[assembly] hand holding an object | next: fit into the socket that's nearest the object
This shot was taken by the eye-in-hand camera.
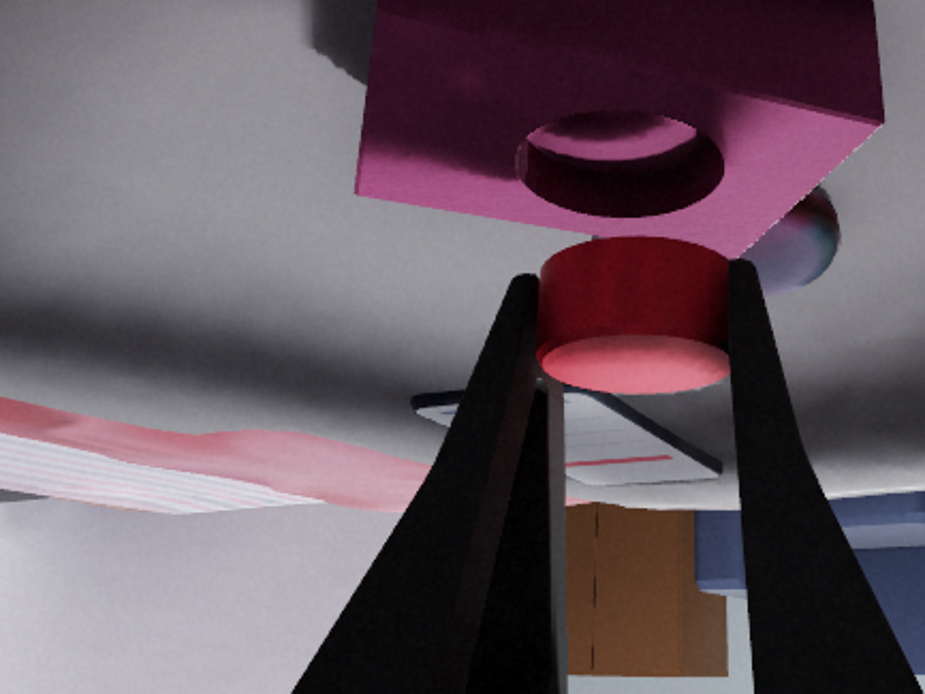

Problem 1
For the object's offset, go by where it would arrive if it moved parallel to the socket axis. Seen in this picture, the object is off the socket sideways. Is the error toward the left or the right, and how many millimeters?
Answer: Toward the right, 3.2 mm

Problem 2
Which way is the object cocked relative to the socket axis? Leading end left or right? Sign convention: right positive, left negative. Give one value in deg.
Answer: -1

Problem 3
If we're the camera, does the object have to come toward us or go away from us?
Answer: toward us

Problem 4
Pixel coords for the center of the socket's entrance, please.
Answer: (620, 169)

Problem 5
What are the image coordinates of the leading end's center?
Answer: (638, 279)

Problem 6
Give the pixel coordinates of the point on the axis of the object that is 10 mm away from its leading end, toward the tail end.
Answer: (638, 341)

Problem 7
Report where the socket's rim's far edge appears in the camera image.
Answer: (620, 218)

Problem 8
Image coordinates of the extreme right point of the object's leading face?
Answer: (736, 280)

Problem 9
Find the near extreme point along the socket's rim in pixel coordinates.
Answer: (620, 110)

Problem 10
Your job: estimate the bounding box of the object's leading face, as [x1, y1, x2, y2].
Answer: [540, 236, 737, 314]

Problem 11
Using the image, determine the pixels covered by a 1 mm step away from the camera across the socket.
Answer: 3.3

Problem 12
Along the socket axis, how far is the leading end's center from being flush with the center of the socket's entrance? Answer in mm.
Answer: 15.9 mm

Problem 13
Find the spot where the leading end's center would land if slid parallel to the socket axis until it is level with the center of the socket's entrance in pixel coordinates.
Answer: (640, 187)
